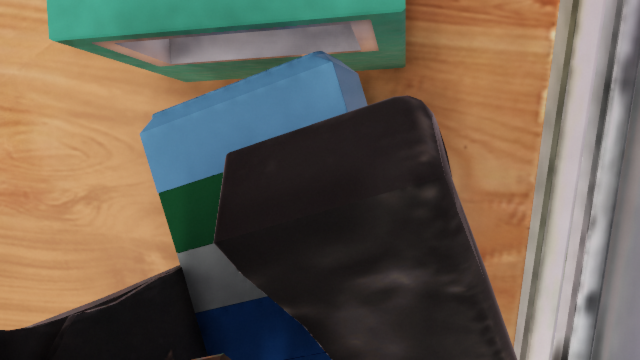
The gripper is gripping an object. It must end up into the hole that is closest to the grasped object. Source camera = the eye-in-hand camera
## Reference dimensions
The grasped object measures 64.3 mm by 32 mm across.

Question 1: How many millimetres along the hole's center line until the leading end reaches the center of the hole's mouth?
12.0 mm
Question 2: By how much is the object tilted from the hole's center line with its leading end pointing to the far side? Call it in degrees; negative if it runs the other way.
4
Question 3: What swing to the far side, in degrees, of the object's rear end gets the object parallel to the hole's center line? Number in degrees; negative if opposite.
4
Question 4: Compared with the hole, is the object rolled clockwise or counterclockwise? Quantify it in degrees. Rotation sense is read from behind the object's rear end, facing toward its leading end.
8° counterclockwise
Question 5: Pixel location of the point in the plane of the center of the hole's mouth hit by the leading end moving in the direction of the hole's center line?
(246, 49)
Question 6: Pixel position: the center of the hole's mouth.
(246, 46)
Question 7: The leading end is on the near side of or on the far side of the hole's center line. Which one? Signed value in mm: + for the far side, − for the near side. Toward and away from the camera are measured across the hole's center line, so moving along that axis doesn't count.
3.7
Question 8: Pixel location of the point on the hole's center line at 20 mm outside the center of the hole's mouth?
(249, 112)
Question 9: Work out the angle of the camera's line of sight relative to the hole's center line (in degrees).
78
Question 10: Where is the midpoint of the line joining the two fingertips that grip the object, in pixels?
(295, 228)
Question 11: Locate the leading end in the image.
(247, 88)
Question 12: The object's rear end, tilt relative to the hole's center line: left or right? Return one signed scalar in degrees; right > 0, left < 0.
14
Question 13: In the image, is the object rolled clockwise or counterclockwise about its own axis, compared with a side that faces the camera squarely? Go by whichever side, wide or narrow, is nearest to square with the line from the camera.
Counterclockwise
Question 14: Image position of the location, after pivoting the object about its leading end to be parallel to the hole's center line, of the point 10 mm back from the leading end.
(249, 119)
